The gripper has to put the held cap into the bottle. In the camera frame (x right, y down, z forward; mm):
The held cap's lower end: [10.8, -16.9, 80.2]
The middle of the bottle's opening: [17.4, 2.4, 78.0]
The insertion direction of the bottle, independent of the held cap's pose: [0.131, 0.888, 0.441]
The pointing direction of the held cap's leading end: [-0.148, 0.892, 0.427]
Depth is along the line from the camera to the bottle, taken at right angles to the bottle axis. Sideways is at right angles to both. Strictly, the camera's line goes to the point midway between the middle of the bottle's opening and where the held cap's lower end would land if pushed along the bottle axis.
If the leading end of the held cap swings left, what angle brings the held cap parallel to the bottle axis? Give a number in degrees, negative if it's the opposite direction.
-16

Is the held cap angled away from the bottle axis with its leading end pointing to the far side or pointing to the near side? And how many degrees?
3 deg to the near side

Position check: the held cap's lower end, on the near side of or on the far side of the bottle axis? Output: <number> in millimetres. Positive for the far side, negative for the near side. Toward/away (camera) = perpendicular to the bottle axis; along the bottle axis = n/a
10

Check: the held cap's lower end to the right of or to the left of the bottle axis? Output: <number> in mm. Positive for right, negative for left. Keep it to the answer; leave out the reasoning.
-6
